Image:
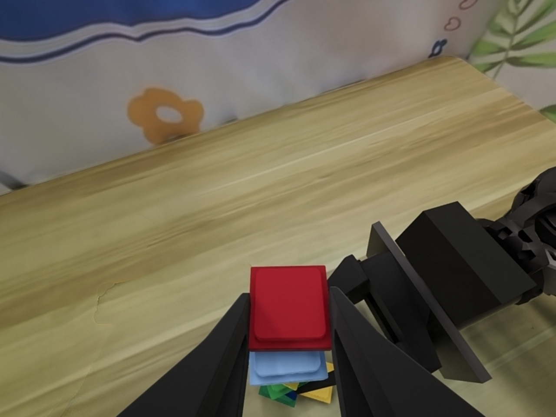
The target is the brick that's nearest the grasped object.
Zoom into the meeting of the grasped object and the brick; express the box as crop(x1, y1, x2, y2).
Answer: crop(160, 187, 390, 417)
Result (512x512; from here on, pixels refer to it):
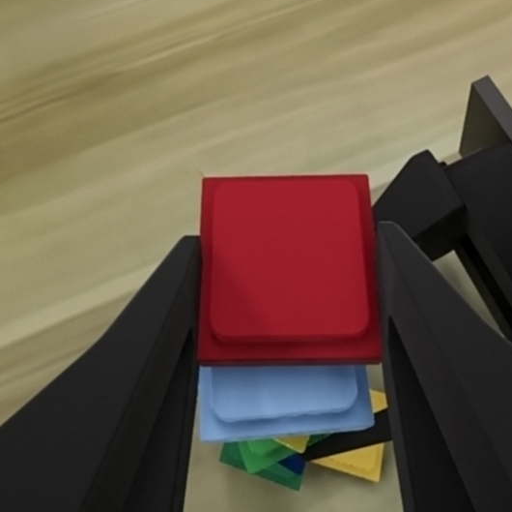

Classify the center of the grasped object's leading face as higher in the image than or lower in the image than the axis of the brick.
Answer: higher

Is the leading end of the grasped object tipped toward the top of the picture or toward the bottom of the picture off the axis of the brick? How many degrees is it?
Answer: 0 degrees

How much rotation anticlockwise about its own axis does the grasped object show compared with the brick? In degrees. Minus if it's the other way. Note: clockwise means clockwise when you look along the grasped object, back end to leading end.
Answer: -4

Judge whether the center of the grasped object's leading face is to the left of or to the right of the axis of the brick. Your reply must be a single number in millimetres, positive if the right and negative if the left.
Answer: +1.9

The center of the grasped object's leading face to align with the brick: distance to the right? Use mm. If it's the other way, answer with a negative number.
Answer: -1.9
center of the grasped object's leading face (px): (287, 273)
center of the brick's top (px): (278, 333)
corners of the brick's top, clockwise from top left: (205, 267), (339, 254), (361, 409), (209, 423)
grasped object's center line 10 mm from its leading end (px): (287, 259)
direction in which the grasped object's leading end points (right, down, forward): [0.03, 0.54, 0.84]

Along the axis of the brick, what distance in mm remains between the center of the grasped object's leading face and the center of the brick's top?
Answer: Can't tell exactly from nearly end-on: about 0 to 9 mm. A side view would help.
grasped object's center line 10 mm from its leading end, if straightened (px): (286, 259)
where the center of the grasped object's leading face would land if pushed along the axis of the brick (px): (287, 278)
